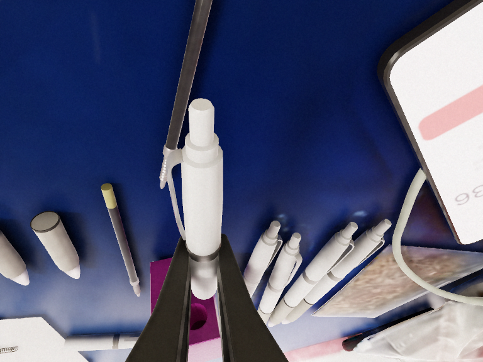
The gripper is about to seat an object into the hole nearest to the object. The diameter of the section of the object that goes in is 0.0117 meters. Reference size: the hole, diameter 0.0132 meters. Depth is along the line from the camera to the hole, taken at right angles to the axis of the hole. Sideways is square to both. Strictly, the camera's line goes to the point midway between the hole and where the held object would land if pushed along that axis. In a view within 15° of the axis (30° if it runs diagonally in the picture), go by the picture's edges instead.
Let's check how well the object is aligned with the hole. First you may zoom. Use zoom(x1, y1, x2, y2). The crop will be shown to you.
zoom(130, 210, 280, 360)
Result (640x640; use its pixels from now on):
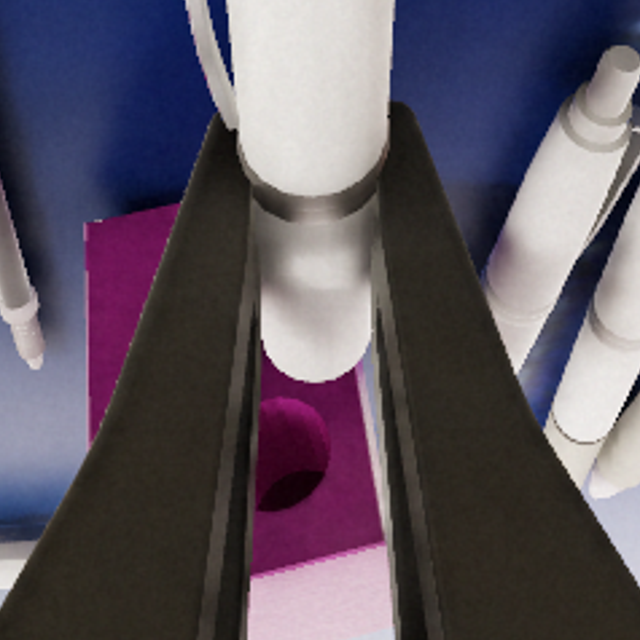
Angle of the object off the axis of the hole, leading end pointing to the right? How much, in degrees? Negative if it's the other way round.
-5
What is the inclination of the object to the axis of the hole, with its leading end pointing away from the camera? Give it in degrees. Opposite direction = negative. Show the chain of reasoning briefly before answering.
Leading end at (317, 326)
50 mm back along its center line: (308, 74)
If it were straight, that would be at (234, 34)
The difference has a component of 58.4 px nearer to the camera
At about 10.5 px/mm, that's 58.4 / 10.5 = 5.6 mm
Its tail end leans asin(5.6 / 50) = 6° that way, so its leading end points further from the camera
Answer: +6
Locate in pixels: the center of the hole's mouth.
(275, 453)
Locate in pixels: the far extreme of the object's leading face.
(299, 277)
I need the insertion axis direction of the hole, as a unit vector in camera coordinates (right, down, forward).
[0.04, 0.70, 0.71]
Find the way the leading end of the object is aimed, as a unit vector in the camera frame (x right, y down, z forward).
[-0.08, 0.65, 0.76]
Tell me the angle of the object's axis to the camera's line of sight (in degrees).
21
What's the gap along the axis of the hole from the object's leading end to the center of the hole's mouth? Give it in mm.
26.9 mm
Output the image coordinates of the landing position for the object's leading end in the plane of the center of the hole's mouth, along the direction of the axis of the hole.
(345, 426)
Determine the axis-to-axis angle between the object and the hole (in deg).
8
